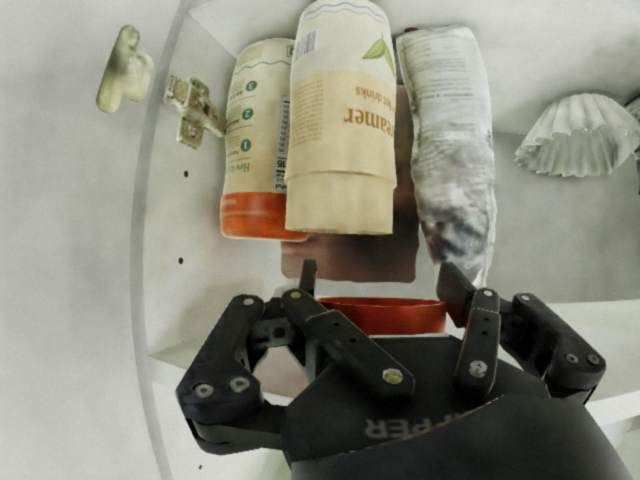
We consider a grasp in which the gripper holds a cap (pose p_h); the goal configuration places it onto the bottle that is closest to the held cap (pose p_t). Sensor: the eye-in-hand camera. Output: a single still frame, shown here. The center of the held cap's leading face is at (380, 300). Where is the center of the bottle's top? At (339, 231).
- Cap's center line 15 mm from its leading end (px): (379, 327)
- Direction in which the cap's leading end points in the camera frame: [0.04, -0.99, 0.14]
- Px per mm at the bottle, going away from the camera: 0.1
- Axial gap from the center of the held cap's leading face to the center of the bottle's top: 38.6 mm
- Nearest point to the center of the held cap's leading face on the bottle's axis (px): (336, 291)
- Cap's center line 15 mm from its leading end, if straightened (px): (378, 326)
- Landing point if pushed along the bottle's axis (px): (384, 231)
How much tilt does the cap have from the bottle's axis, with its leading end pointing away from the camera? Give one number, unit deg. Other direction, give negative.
7
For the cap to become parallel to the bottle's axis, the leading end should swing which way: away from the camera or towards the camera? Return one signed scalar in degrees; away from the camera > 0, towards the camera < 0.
-7
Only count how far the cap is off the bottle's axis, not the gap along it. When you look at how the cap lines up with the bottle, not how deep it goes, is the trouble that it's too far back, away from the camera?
No
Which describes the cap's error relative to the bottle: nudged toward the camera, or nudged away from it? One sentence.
It's nudged toward the camera.
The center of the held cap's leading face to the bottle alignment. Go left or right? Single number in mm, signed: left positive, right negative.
26.6
